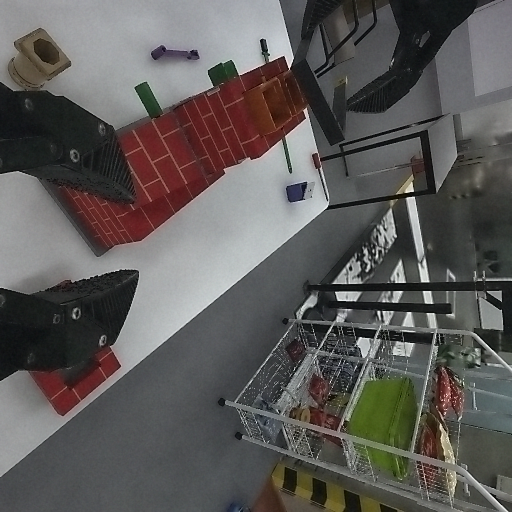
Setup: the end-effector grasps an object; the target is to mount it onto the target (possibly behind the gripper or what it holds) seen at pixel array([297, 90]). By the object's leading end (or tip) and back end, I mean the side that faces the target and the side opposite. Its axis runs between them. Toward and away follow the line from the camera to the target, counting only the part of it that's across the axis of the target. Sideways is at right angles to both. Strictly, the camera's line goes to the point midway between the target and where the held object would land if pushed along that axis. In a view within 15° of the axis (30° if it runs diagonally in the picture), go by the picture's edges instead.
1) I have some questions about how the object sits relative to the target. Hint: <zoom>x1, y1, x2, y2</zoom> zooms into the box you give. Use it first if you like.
<zoom>170, 0, 410, 240</zoom>
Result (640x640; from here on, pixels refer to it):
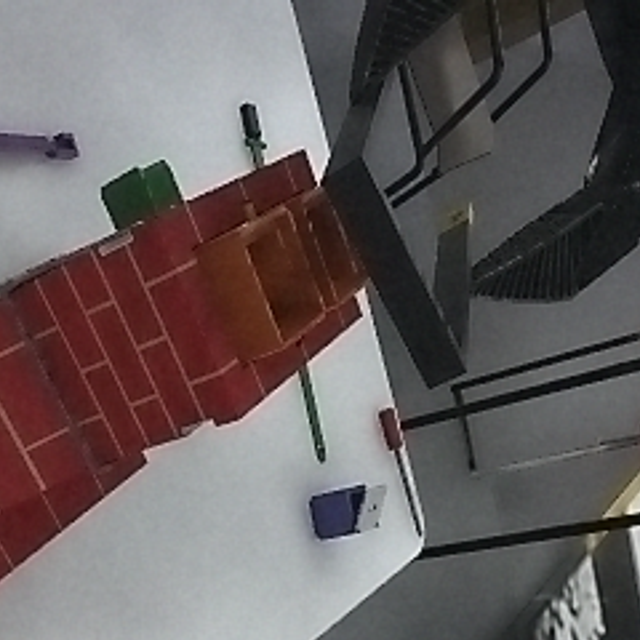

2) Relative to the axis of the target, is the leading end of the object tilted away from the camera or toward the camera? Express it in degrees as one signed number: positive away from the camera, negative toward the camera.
-11

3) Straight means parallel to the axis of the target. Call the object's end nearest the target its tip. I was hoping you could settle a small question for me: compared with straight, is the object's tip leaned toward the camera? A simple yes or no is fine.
Yes

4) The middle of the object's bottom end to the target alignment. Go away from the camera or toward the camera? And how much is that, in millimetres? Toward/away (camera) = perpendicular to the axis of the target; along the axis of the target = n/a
Unclear from this view: somewhere between 3.0 mm toward and 7.0 mm away. A closer look or another angle would help.

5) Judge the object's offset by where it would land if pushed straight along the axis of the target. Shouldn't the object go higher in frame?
No

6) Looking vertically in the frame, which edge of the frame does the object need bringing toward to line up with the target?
The bottom edge

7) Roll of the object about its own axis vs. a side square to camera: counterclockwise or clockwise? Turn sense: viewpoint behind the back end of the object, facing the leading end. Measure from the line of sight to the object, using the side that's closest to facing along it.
counterclockwise

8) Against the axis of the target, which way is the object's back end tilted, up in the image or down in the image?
up

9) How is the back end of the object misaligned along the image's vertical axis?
Tilted up

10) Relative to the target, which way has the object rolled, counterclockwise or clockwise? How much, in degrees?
counterclockwise, 13 deg
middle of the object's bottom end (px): [395, 208]
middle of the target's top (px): [340, 240]
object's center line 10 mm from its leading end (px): [419, 193]
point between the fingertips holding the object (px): [365, 233]
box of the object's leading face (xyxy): [319, 56, 444, 390]
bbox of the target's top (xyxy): [297, 172, 377, 309]
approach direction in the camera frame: [-0.79, 0.07, 0.62]
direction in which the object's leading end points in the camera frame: [-0.81, 0.26, 0.52]
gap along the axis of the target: 25.7 mm
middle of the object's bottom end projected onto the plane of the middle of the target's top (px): [337, 233]
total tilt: 13 deg
